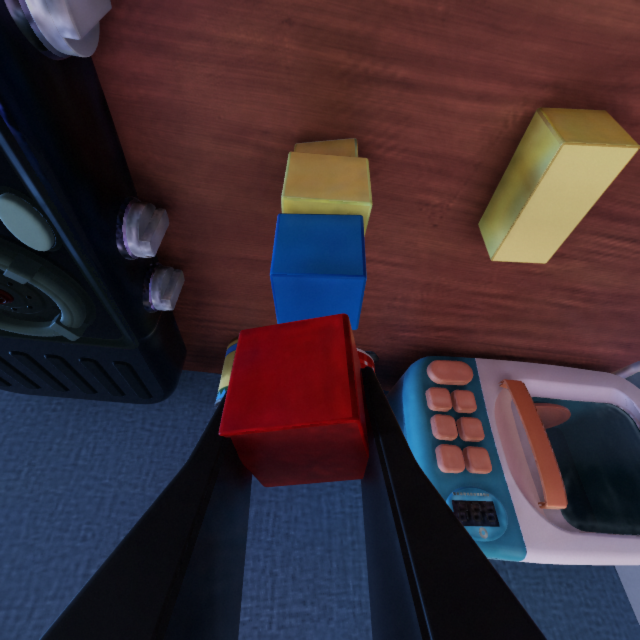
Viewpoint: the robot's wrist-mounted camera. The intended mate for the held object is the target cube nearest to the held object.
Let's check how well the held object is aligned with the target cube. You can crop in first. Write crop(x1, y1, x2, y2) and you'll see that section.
crop(100, 190, 460, 550)
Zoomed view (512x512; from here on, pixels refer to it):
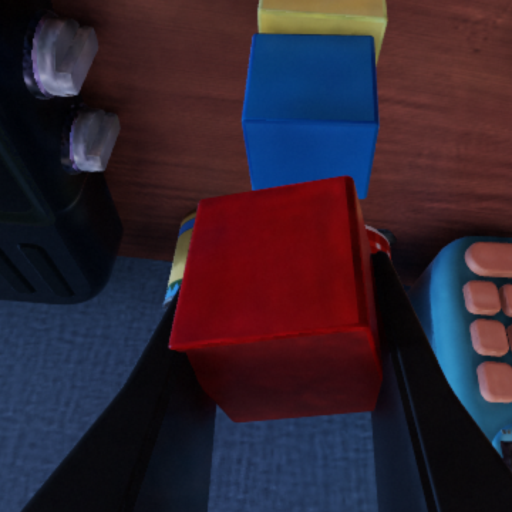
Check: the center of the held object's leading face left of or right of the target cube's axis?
left
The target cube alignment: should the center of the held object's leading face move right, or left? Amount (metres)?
0.0027 m right
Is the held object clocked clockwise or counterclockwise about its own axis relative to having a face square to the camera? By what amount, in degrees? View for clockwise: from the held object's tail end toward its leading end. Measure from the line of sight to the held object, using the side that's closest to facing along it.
16 degrees counterclockwise
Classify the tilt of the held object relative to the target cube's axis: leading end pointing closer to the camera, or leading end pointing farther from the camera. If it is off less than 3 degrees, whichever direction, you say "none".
farther
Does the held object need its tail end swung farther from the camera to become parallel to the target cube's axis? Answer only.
yes
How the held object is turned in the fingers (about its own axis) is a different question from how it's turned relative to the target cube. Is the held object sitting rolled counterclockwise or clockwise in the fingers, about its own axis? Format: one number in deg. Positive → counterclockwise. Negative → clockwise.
+13
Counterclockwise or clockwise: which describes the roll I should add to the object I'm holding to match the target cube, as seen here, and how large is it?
Clockwise, 13°.
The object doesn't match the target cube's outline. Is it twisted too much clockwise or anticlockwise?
anticlockwise
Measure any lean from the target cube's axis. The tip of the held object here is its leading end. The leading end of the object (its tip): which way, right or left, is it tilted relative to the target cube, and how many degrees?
Left, 2°
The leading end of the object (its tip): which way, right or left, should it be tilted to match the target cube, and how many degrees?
Right, 2°
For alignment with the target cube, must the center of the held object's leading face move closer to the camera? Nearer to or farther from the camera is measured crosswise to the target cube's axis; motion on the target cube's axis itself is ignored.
no
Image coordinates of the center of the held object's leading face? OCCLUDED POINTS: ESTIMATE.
[292, 236]
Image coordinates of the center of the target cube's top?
[309, 164]
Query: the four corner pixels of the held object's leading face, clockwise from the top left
[195, 198], [353, 172], [376, 269], [247, 287]
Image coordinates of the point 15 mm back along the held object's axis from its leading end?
[290, 302]
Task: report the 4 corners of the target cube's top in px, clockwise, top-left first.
[238, 119], [381, 124], [367, 201], [252, 197]
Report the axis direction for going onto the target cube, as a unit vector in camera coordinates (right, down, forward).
[0.04, -0.82, 0.57]
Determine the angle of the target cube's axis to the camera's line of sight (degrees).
53
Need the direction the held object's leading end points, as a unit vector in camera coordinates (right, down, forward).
[0.00, -0.71, 0.71]
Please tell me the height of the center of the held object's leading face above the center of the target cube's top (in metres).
0.0207
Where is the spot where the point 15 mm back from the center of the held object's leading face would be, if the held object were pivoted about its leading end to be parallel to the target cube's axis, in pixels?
[287, 309]
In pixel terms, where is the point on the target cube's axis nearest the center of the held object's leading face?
[305, 244]
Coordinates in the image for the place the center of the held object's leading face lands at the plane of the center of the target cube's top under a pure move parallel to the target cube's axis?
[298, 155]
